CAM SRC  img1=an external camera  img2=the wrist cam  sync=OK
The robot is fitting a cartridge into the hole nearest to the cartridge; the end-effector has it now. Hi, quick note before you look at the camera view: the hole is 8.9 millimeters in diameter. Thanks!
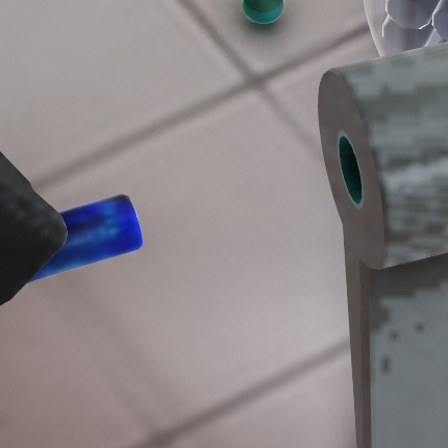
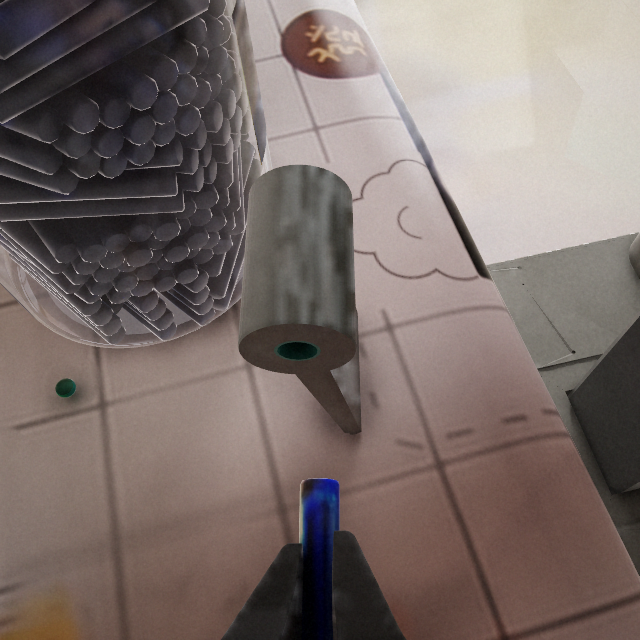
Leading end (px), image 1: (136, 219)
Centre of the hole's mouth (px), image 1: (350, 169)
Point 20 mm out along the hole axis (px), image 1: (202, 205)
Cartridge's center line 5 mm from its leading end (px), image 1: (97, 231)
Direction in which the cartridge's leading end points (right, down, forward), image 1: [0.94, -0.29, 0.16]
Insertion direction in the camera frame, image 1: [0.94, -0.23, 0.25]
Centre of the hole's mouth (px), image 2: (297, 351)
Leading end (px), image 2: (319, 480)
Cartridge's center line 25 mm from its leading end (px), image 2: (319, 628)
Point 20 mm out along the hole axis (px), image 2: (295, 438)
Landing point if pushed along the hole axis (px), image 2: (320, 336)
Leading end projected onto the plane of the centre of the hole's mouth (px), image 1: (366, 165)

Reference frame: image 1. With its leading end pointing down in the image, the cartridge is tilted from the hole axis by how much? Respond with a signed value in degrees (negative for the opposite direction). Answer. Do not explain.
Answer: -3.3

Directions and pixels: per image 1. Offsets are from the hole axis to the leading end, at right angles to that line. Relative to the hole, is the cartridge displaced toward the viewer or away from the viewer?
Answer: Toward the viewer

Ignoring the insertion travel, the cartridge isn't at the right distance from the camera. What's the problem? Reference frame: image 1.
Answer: It's too close to the camera.

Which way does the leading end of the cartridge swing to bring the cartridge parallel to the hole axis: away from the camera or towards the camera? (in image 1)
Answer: Away

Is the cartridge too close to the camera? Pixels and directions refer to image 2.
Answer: Yes.

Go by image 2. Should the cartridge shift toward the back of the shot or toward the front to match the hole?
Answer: Toward the back
